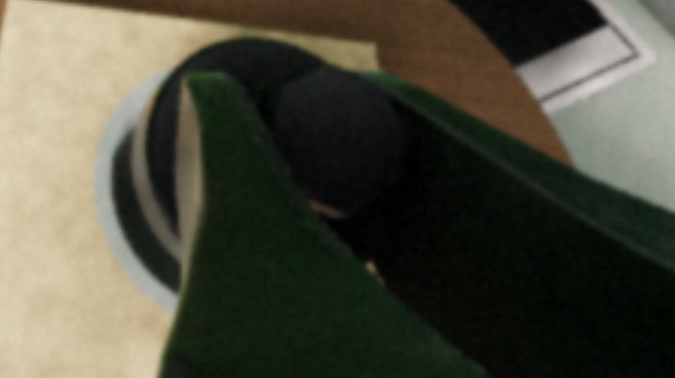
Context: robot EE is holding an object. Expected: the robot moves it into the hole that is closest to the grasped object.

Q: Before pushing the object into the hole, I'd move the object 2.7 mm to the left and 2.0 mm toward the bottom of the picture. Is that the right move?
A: Not yet. Tilt the object's top 6° to the left and 7° toward the top of the picture, pivoting on its lower end. Then make that move, and push it straight in.
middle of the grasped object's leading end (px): x=242, y=167
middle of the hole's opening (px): x=223, y=186
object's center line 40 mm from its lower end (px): x=329, y=136
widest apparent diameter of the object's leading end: 247 px
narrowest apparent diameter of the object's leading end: 212 px
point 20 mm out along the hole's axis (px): x=242, y=161
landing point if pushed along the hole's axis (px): x=235, y=175
